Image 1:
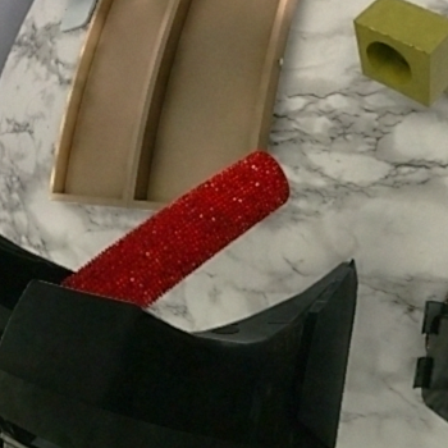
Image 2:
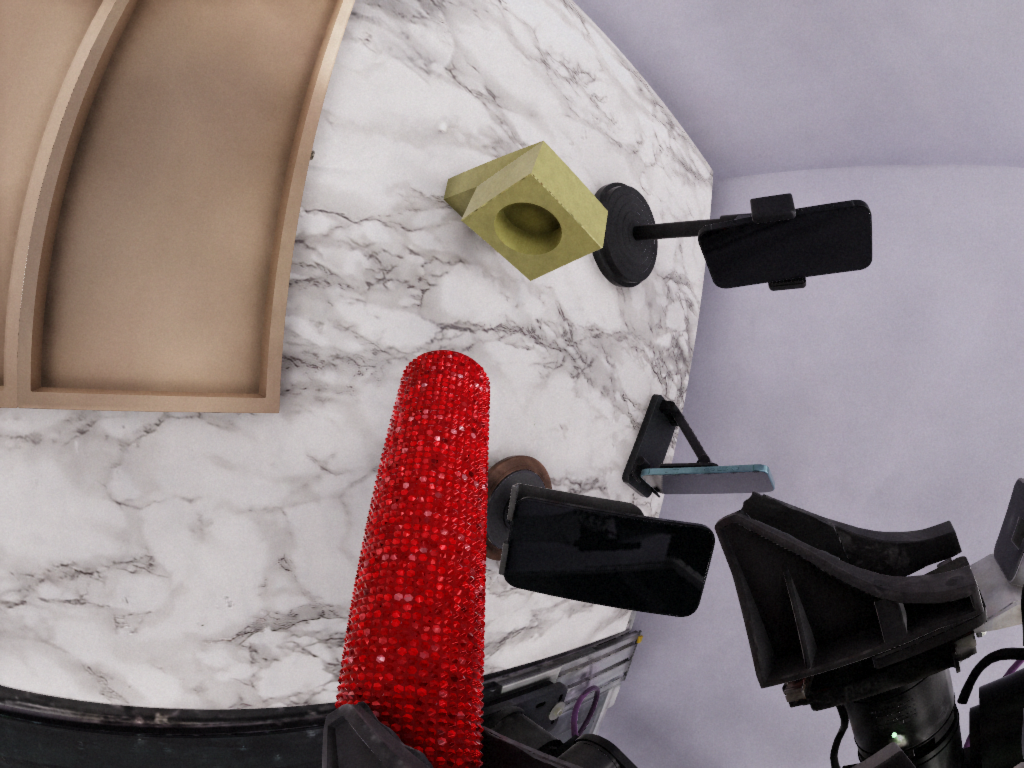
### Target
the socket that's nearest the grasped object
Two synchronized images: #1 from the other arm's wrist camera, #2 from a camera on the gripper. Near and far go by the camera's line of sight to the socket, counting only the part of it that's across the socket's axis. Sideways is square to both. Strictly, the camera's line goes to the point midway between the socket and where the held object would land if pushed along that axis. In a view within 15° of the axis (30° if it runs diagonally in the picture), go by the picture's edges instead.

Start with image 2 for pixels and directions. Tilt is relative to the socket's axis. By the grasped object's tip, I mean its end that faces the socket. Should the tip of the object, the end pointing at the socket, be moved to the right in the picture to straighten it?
Yes
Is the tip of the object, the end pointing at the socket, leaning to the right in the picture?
No
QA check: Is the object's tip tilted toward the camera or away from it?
The tip is tilted 22.4° away from the camera.
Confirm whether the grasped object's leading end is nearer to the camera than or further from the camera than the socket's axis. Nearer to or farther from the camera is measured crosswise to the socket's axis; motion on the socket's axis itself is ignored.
nearer
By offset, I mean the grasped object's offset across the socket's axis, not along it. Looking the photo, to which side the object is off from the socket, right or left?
Left
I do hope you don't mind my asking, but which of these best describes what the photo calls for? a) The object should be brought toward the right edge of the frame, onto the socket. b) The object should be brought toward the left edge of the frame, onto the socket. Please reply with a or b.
a
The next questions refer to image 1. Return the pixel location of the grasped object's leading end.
(272, 175)
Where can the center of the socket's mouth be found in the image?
(388, 63)
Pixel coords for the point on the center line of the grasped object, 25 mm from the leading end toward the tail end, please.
(242, 195)
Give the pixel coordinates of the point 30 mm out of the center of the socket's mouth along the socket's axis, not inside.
(362, 91)
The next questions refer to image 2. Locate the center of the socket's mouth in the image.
(527, 229)
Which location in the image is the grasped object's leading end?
(446, 382)
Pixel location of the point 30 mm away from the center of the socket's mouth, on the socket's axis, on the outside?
(516, 264)
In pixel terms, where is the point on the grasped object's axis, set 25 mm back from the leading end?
(440, 423)
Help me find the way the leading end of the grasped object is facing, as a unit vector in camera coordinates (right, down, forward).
[-0.01, -0.66, 0.75]
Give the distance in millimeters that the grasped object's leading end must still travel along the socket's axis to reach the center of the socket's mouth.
112.2 mm
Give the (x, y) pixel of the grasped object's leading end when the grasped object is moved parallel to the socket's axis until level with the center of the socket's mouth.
(505, 218)
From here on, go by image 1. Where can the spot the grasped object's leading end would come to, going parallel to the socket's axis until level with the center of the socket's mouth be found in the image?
(374, 61)
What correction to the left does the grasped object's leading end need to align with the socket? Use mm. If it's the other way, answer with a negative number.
-8.9
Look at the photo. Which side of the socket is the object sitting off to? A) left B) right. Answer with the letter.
A
